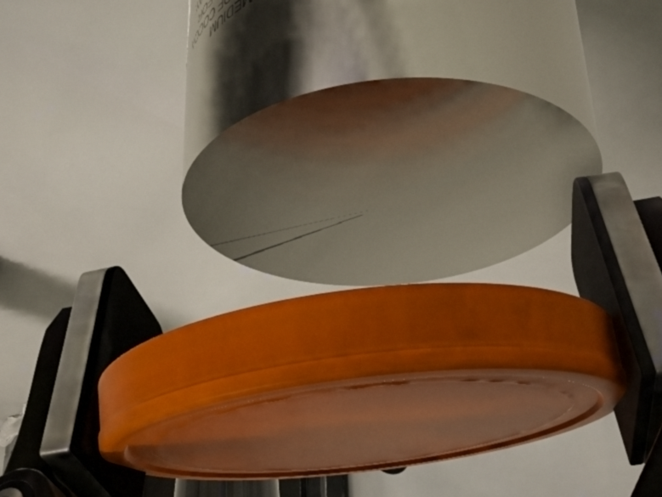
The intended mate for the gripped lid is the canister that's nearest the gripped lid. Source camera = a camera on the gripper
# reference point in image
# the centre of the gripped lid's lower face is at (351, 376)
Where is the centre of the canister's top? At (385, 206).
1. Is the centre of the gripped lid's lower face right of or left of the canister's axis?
Left

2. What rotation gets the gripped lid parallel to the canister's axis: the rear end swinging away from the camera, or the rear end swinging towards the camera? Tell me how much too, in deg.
Towards, 2°

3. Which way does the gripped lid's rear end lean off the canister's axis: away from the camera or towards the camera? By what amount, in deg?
Away, 2°

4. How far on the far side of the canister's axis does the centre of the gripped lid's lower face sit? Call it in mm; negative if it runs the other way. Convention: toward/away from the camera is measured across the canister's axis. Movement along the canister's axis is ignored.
-9.2

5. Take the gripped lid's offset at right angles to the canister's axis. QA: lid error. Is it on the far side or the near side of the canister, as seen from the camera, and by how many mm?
Near side, 9.2 mm

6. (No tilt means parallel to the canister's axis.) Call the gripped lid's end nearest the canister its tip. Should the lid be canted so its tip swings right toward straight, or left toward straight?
Right

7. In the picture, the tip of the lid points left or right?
left

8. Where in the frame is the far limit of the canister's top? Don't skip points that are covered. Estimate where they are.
(385, 285)

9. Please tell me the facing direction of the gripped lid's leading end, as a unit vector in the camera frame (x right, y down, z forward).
[-0.09, -0.94, 0.32]

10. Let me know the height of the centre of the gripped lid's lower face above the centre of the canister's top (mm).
33.9 mm

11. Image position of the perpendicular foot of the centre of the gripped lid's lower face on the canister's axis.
(396, 390)

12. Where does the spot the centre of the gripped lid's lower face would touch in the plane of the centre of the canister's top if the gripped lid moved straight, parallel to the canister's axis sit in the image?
(343, 183)
